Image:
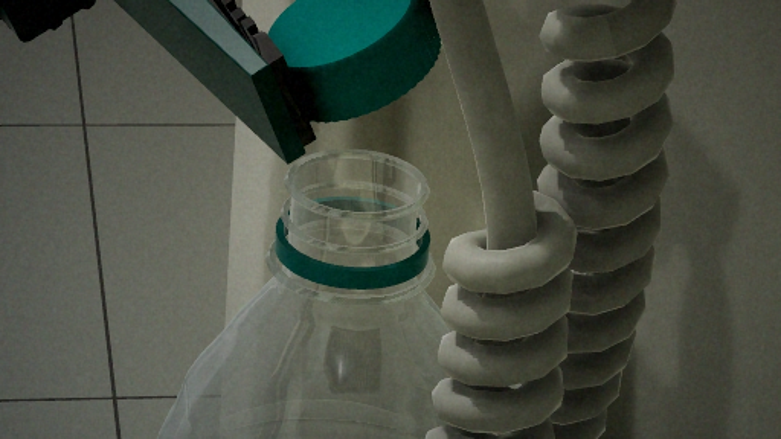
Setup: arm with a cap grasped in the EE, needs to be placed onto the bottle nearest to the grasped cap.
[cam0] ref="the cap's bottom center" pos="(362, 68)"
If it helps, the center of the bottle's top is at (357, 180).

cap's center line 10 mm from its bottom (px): (342, 26)
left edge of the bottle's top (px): (284, 174)

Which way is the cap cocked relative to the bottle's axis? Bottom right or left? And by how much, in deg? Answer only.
right, 25.6 deg

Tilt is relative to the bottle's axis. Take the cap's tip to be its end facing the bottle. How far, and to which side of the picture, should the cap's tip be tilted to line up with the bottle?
25.6° to the left
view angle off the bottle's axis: 62.7 deg
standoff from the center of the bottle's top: 22 mm

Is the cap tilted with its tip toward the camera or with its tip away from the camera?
It's tilted 9.1° with its tip away from the camera.

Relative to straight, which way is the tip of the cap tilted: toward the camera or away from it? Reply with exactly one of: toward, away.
away
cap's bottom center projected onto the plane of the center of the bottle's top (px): (354, 172)
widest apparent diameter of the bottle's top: 146 px
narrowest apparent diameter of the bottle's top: 67 px
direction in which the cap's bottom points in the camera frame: [0.37, 0.75, 0.55]
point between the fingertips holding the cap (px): (371, 53)

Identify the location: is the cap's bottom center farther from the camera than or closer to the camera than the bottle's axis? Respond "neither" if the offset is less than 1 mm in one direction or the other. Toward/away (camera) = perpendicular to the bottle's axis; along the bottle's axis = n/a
farther

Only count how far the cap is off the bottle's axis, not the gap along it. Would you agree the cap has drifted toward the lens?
No
